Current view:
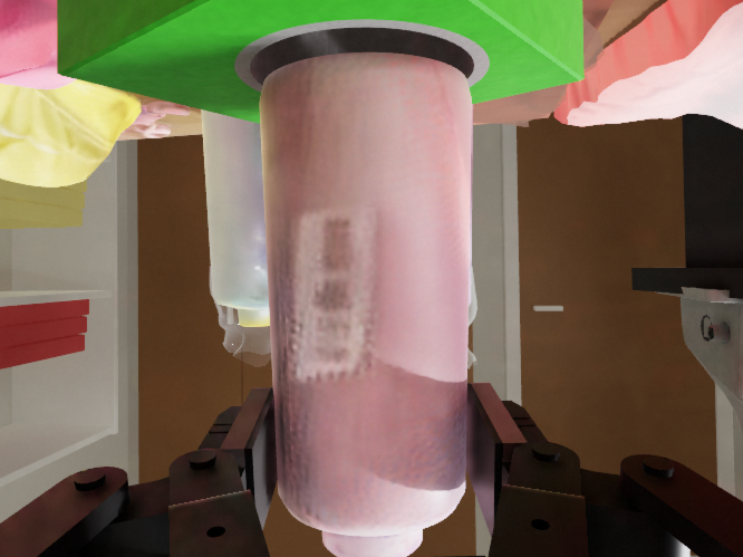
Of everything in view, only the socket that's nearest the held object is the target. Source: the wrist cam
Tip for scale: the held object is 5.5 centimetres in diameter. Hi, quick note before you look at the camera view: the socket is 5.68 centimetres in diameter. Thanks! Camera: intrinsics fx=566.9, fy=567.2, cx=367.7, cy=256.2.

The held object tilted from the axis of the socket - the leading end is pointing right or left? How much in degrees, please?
0 deg
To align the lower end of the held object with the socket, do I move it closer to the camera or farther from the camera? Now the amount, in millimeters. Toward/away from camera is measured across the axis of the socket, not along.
closer, 3.0 mm
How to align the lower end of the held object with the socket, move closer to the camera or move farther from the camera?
closer
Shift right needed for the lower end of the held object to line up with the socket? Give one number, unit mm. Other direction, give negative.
-0.7
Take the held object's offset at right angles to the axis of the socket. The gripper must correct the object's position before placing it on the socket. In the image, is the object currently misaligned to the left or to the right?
To the right
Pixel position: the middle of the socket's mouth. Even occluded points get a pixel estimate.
[362, 74]
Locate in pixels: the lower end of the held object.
[365, 84]
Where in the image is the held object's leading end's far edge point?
[365, 111]
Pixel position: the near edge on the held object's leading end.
[365, 45]
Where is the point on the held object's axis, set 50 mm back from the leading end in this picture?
[368, 273]
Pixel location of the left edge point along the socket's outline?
[252, 75]
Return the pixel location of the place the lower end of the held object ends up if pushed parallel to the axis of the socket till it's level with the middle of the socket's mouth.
[365, 77]
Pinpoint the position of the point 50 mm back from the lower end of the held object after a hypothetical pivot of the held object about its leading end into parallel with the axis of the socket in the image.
[367, 273]
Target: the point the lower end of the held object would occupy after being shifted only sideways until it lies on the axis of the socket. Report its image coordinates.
[362, 80]
